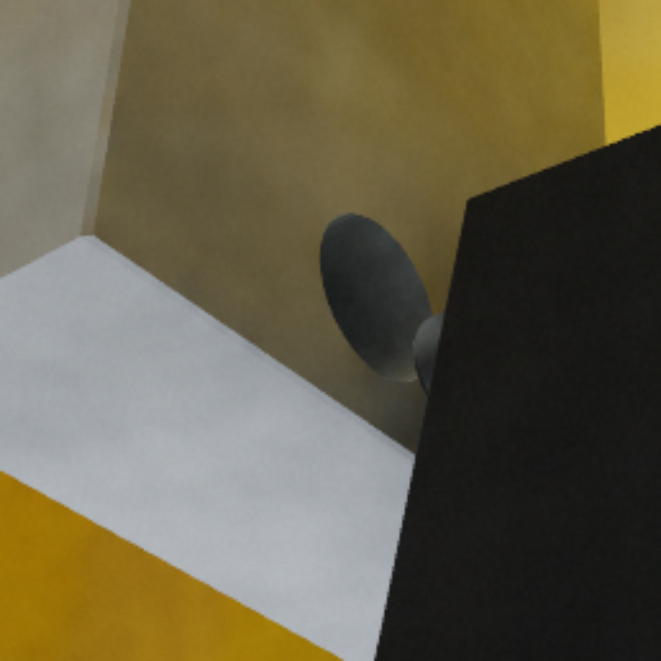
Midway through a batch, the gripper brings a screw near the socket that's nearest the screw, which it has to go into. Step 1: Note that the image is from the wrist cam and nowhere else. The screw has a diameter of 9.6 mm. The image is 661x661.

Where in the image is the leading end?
x=446, y=371

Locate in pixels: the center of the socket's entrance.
x=379, y=297

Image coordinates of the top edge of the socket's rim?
x=342, y=214

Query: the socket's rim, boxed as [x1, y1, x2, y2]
[319, 213, 434, 381]

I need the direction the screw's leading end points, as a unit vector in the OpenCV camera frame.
[-0.77, 0.37, 0.51]

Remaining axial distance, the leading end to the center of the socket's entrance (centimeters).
0.24 cm

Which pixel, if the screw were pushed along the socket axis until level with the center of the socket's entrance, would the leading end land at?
x=425, y=380

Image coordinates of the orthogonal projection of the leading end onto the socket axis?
x=400, y=287

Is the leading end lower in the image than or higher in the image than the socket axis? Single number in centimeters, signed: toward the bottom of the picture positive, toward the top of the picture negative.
0.82

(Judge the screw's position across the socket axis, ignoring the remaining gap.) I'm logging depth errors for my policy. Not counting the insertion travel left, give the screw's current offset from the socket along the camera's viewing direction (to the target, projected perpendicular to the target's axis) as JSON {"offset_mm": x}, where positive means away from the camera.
{"offset_mm": 1.3}

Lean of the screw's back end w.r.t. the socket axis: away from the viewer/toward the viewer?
Toward

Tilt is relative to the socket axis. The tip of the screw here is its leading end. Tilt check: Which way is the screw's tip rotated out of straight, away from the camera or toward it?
The tip is rotated 4° away from the camera.
